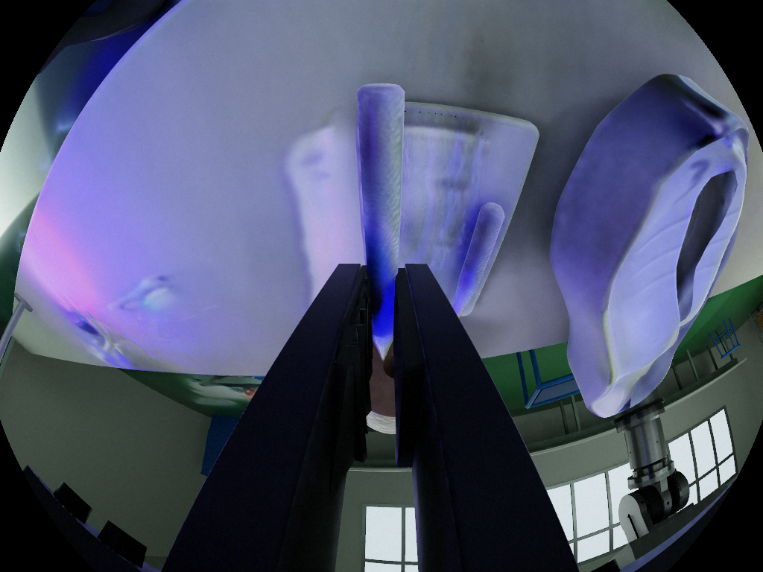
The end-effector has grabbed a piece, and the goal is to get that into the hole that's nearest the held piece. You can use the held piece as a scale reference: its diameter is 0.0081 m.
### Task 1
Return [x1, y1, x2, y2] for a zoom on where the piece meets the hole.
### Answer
[340, 300, 440, 400]
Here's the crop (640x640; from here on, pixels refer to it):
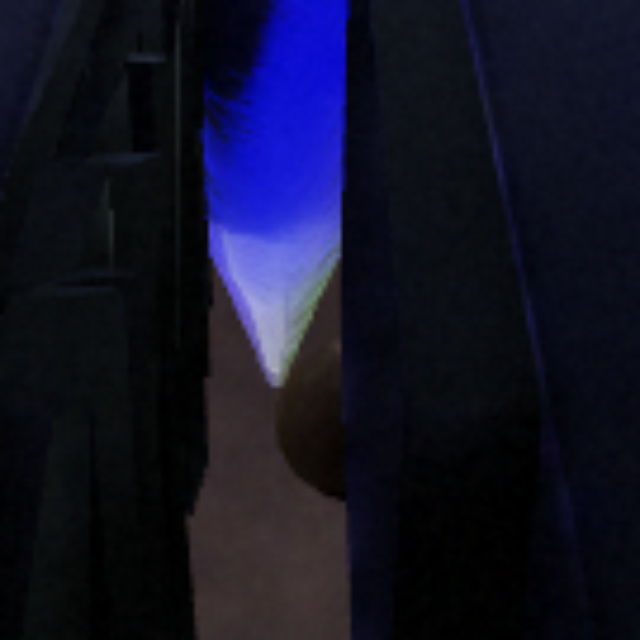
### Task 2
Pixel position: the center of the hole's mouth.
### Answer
x=364, y=420
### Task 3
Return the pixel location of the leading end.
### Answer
x=276, y=379
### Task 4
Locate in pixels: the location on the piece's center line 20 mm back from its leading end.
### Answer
x=275, y=224
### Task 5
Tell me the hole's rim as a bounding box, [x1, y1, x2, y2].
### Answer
[275, 339, 453, 503]
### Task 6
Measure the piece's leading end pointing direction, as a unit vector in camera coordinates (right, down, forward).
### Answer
[0.01, 0.65, 0.76]
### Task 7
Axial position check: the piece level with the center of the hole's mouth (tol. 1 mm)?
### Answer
No
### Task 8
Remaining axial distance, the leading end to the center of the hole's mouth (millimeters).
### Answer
13.1 mm
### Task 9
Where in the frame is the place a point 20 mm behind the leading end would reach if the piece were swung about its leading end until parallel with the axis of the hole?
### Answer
x=280, y=231
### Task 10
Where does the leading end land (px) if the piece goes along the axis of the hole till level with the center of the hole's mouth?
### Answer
x=274, y=453
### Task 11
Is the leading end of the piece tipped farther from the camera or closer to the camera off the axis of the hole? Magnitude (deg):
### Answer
1 deg closer
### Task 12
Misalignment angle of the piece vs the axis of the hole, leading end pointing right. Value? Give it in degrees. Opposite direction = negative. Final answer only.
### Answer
1
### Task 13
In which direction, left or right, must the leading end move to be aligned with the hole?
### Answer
Right
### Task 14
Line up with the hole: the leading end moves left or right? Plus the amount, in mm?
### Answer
6.4 mm right
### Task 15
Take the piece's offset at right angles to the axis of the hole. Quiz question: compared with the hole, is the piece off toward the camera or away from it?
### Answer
Toward it
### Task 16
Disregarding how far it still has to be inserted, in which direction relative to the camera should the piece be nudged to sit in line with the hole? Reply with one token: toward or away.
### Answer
away
